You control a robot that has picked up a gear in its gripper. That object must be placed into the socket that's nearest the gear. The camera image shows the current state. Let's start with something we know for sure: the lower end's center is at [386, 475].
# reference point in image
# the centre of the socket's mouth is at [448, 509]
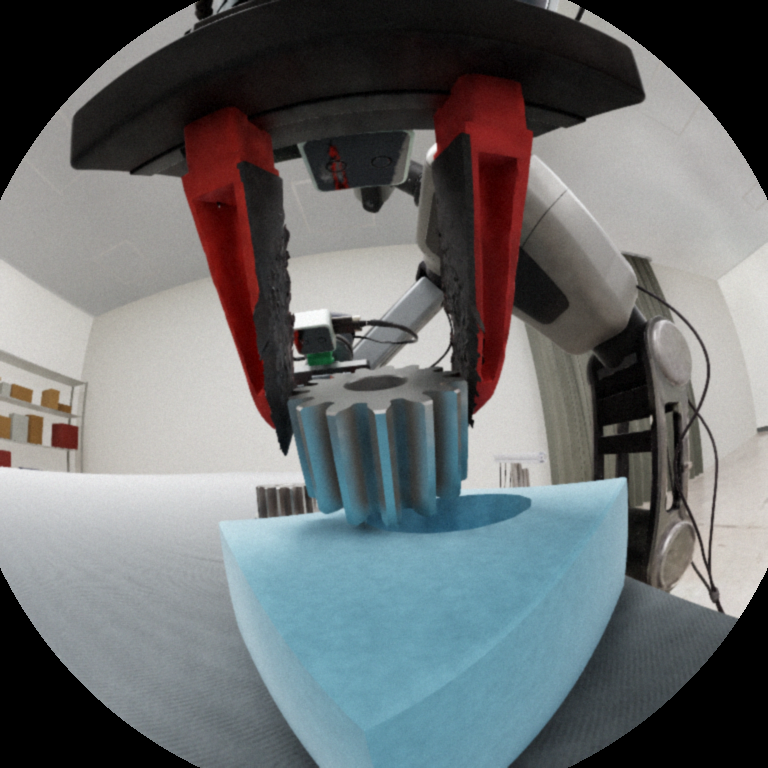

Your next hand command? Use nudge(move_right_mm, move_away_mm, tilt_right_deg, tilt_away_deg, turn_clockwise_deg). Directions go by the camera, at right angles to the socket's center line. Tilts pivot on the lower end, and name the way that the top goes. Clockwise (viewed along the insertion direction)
nudge(15.6, 0.0, -1, 28, 0)
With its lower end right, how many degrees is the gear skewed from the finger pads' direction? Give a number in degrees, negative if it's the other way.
0
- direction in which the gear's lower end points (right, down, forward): [0.10, 0.97, 0.24]
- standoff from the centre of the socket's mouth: 11.0 mm
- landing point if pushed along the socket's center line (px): [390, 515]
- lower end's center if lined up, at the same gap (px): [445, 469]
